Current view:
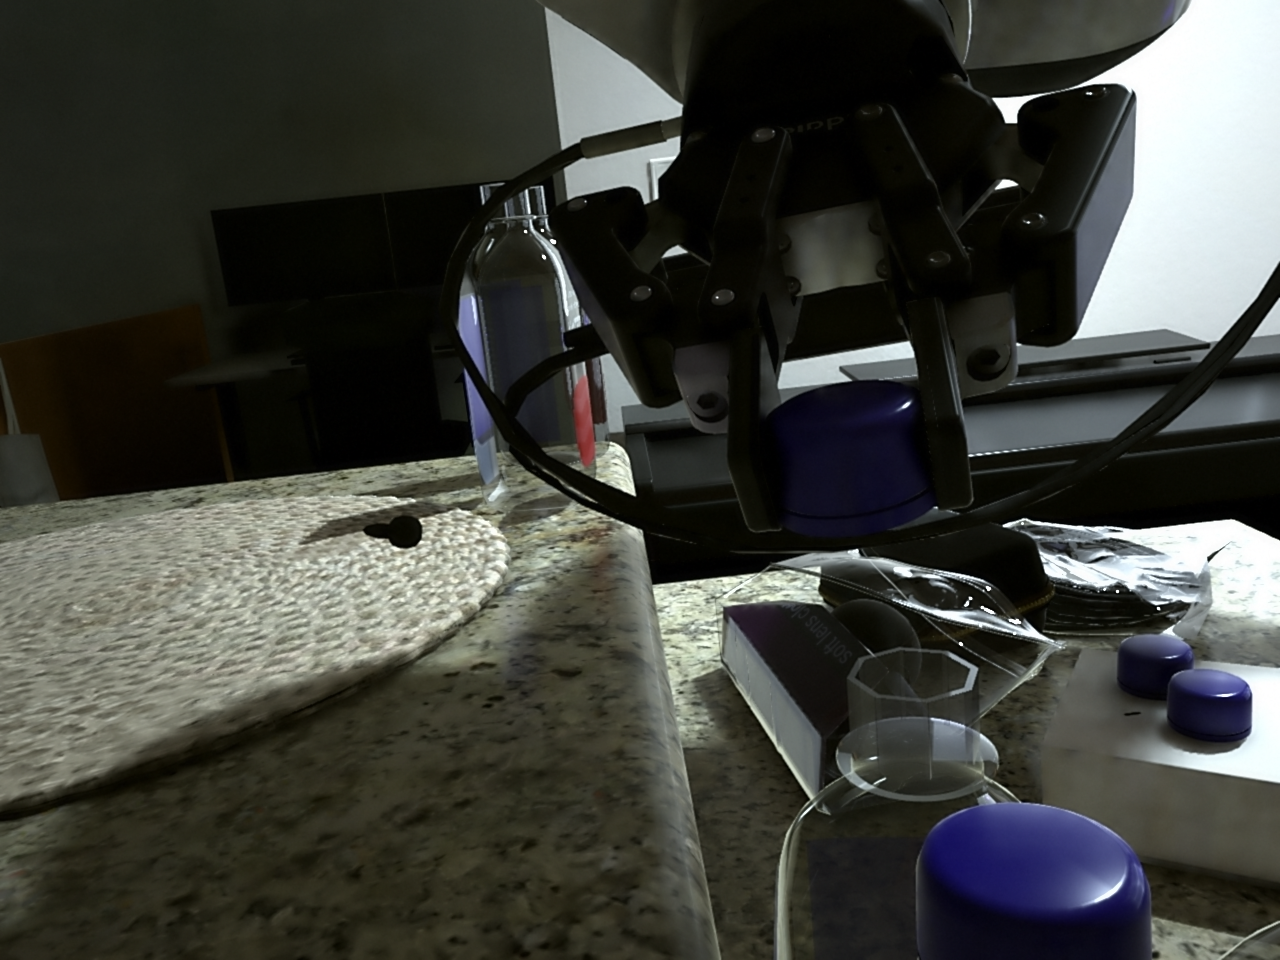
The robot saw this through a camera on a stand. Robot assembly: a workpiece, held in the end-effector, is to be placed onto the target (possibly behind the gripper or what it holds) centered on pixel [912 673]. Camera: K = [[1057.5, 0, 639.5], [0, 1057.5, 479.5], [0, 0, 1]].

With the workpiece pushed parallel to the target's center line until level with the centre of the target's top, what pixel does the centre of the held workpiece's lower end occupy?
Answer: (867, 681)
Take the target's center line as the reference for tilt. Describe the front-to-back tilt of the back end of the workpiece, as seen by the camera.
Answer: Leaning toward the camera
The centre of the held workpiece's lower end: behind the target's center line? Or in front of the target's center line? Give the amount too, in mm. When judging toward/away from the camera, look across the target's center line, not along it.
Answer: in front, 3.8 mm
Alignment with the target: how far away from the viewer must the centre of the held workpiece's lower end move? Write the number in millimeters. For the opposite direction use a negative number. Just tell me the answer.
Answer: 3.8
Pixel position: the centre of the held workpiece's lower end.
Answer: (858, 501)
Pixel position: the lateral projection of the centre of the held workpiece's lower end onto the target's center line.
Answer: (904, 494)
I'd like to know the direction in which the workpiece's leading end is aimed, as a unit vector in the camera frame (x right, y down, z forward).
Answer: [0.23, 0.92, 0.33]
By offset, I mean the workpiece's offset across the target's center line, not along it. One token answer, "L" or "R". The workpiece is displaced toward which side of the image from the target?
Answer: L
